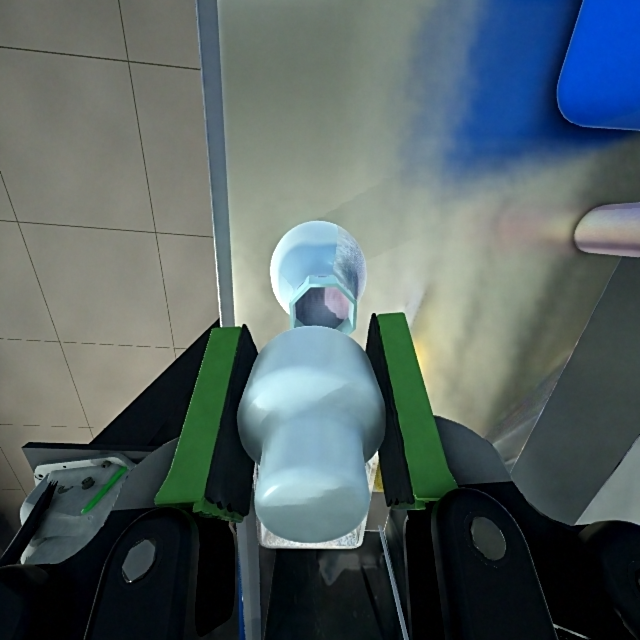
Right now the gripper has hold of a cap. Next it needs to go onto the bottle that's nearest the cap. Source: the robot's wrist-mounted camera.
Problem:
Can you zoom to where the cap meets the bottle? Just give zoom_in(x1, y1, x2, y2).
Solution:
zoom_in(160, 290, 480, 610)
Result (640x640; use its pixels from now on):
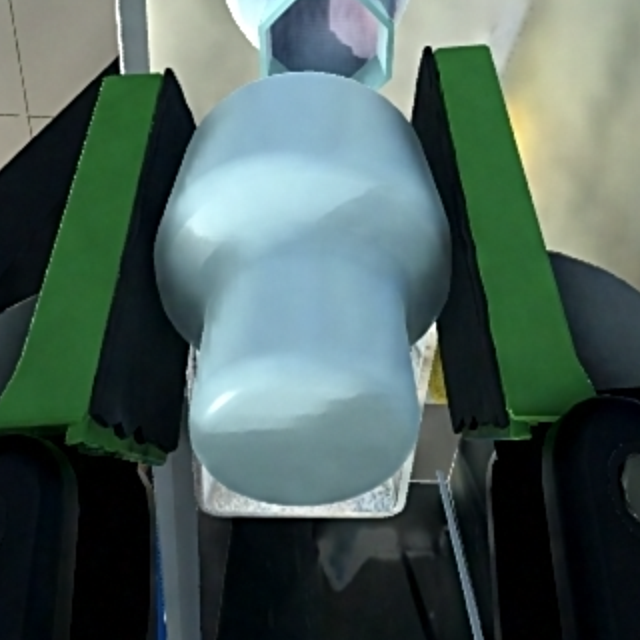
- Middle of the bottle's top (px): [326, 54]
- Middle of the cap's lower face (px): [305, 174]
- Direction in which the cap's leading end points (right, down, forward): [-0.03, -0.38, 0.92]
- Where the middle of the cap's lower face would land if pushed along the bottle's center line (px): [305, 87]
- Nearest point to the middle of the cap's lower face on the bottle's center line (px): [334, 129]
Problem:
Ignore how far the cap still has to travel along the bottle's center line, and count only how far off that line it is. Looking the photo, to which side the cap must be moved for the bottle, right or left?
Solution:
Right
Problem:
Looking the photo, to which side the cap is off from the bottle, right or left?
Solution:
Left
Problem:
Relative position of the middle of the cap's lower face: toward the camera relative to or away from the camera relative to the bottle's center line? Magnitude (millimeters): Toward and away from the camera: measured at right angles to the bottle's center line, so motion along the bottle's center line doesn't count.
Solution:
7.3 mm away
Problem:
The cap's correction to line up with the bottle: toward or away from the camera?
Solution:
Toward
